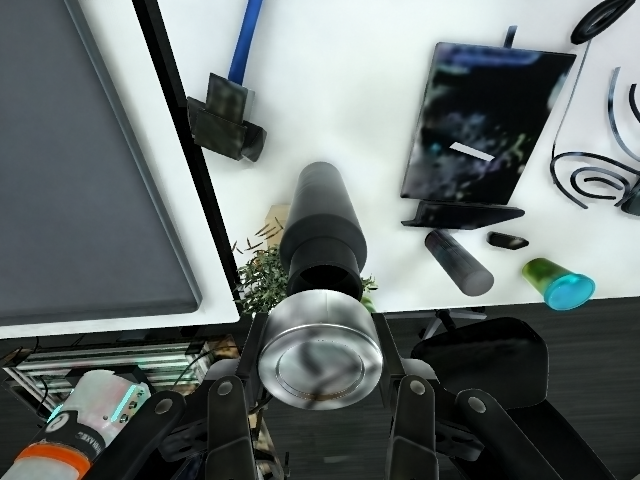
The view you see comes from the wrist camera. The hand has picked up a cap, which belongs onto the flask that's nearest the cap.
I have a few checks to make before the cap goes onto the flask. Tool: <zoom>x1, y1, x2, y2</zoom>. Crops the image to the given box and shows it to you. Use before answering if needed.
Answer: <zoom>220, 220, 400, 400</zoom>
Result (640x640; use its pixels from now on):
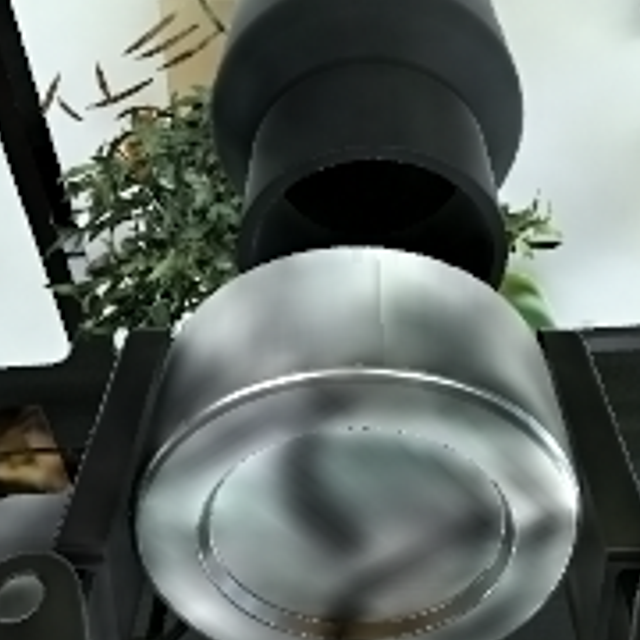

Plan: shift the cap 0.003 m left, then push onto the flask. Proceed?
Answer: No. That move goes the wrong way. Swing the cap's back end 3.3 deg to the far side, pivoting on its leading end. Move the cap 0.003 m right. Then push it straight on.

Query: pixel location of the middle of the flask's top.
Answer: (372, 260)

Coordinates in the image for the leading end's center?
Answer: (355, 402)

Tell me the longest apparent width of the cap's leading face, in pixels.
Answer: 386 px

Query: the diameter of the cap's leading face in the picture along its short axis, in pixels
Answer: 287 px

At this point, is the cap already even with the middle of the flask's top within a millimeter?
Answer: no

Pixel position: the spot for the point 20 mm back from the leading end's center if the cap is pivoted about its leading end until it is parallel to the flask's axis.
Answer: (356, 530)

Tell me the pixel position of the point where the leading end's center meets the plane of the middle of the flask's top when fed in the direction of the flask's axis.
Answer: (354, 260)
